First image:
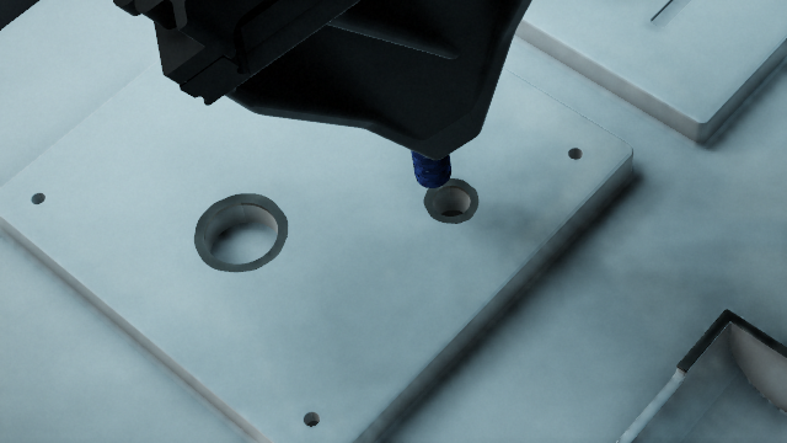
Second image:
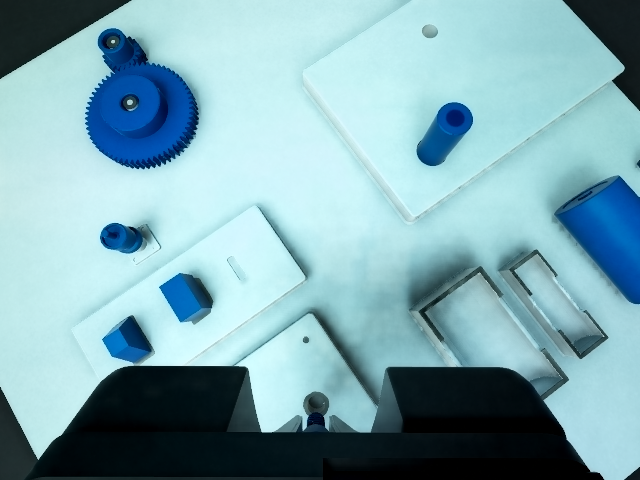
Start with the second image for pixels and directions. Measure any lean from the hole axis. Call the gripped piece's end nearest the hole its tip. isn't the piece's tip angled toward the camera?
yes

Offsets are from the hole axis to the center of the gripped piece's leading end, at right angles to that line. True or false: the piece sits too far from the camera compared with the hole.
True

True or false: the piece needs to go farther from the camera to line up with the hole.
False

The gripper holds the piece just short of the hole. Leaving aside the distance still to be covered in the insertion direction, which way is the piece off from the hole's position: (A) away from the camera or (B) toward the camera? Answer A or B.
A
